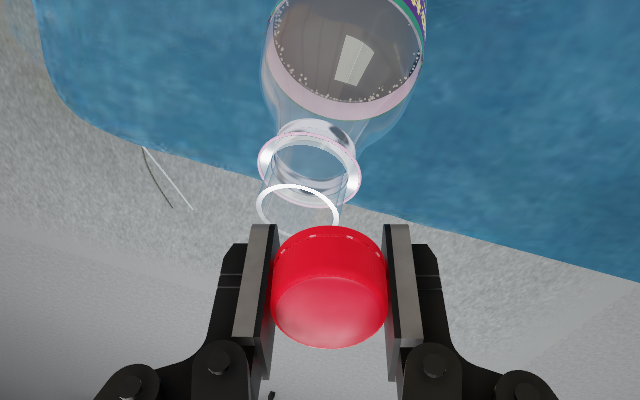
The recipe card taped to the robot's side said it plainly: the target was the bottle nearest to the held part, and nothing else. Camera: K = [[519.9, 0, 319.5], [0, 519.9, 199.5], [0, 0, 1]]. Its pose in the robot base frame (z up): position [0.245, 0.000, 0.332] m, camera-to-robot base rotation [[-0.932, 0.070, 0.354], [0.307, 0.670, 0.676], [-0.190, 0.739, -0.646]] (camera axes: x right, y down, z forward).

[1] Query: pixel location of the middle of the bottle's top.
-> (297, 213)
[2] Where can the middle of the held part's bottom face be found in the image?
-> (329, 267)
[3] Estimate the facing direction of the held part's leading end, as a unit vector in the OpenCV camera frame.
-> [0.02, -0.60, 0.80]
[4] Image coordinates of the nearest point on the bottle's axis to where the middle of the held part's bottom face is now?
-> (285, 253)
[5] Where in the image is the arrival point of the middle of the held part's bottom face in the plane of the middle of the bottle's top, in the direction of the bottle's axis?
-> (338, 227)
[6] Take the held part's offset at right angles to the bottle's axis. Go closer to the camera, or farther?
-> Closer.
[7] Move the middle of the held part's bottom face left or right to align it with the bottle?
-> Left
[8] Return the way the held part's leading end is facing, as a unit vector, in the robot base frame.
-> [0.22, 0.15, -0.96]
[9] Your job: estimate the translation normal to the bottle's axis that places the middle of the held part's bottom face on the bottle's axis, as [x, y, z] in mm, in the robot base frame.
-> [10.4, -7.3, 0.0]
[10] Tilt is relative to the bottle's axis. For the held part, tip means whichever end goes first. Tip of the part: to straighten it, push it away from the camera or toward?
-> Toward
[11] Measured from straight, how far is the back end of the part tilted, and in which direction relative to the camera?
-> 14°, toward the camera
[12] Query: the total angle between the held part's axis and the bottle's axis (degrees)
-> 16°
